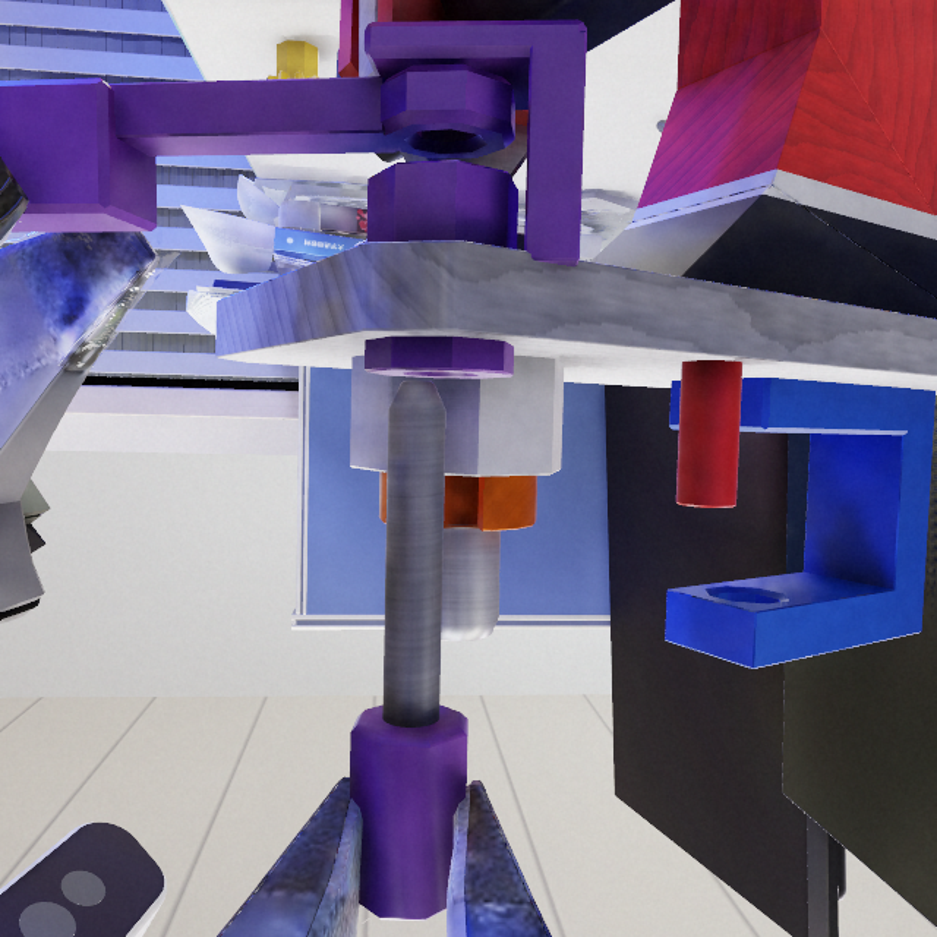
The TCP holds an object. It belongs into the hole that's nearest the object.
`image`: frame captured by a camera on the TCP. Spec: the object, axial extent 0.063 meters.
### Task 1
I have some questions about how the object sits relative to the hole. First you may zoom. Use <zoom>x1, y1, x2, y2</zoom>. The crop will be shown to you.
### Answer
<zoom>220, 280, 550, 610</zoom>
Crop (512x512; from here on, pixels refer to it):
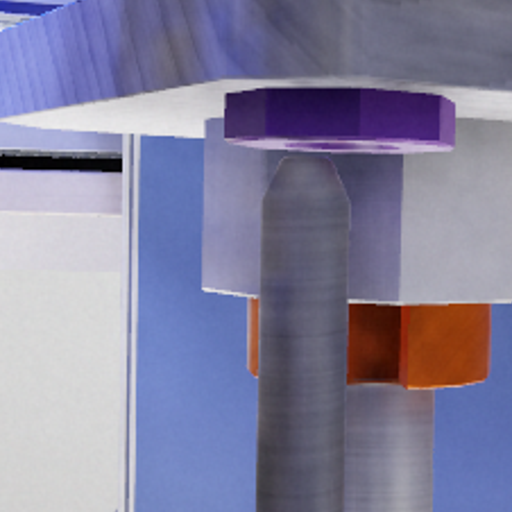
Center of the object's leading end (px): (306, 156)
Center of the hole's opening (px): (340, 146)
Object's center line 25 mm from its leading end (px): (300, 473)
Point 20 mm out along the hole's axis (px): (335, 384)
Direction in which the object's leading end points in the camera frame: [0.02, -1.00, -0.04]
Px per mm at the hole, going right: 12.0
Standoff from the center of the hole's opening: 1 mm
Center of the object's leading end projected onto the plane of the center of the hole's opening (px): (307, 140)
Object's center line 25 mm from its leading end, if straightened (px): (299, 472)
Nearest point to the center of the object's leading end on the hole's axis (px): (340, 161)

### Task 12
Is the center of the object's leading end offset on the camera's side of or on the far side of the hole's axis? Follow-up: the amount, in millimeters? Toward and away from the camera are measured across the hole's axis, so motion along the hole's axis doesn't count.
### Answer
Can't tell exactly from this view: probably between 10 mm to the camera's side and 5 mm to the far side. I'd look again from closer, or from another side.

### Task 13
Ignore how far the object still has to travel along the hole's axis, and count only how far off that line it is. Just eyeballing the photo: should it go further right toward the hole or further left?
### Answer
It should go further right.

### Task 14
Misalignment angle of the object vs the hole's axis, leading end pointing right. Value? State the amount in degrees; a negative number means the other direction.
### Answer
0
